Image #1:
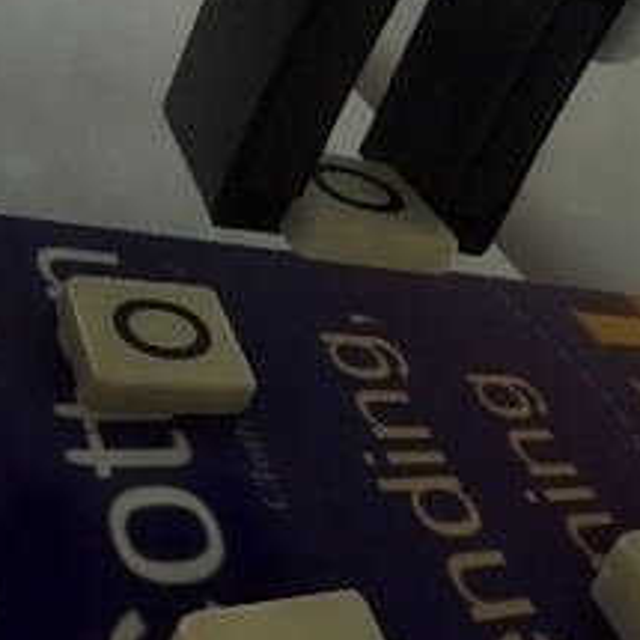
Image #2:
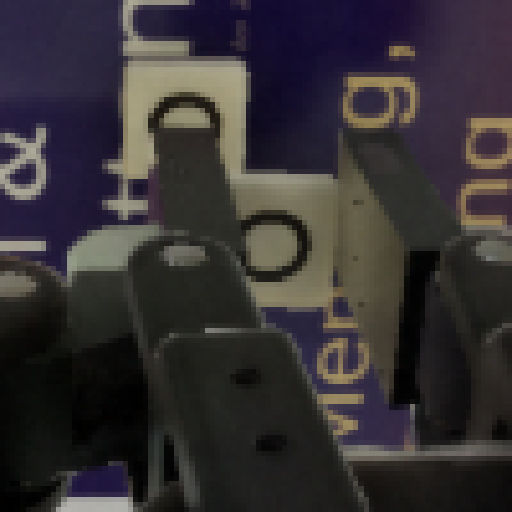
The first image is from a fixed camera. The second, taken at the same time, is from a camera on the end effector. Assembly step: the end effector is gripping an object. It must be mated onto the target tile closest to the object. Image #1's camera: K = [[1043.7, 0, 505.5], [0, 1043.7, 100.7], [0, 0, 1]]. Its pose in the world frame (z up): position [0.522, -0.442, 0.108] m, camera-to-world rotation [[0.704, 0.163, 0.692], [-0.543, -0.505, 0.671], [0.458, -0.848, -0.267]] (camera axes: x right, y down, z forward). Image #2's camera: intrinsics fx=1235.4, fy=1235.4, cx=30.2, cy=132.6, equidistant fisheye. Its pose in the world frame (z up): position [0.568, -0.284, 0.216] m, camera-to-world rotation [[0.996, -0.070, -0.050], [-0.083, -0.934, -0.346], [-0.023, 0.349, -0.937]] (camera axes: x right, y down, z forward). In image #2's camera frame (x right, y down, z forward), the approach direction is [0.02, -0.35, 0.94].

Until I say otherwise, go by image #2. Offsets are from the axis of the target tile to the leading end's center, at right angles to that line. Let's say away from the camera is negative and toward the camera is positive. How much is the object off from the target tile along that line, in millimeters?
-11 mm
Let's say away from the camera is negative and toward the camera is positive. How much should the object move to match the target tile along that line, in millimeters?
+11 mm
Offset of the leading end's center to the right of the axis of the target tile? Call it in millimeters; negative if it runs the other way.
6
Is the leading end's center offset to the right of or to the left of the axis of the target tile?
Right
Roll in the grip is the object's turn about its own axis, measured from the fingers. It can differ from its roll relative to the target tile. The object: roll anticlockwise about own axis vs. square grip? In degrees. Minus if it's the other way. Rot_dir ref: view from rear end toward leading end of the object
-1
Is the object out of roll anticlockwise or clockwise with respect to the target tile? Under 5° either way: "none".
none
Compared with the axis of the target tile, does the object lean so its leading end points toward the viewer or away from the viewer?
Away
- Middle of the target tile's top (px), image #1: (163, 328)
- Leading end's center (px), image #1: (341, 222)
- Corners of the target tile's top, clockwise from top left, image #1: (64, 269), (215, 284), (263, 387), (98, 382)
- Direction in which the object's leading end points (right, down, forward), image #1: [-0.41, 0.89, 0.21]
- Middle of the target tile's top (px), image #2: (185, 125)
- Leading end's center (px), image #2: (265, 236)
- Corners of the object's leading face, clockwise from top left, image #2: (203, 170), (337, 173), (324, 298), (195, 296)
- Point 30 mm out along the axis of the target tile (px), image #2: (206, 202)
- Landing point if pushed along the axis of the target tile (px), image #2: (244, 175)
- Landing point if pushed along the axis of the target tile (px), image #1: (261, 380)
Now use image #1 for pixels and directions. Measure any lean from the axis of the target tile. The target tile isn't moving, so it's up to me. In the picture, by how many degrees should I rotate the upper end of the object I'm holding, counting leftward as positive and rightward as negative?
-3°
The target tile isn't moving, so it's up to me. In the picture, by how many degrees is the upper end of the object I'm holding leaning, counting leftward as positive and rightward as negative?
3°
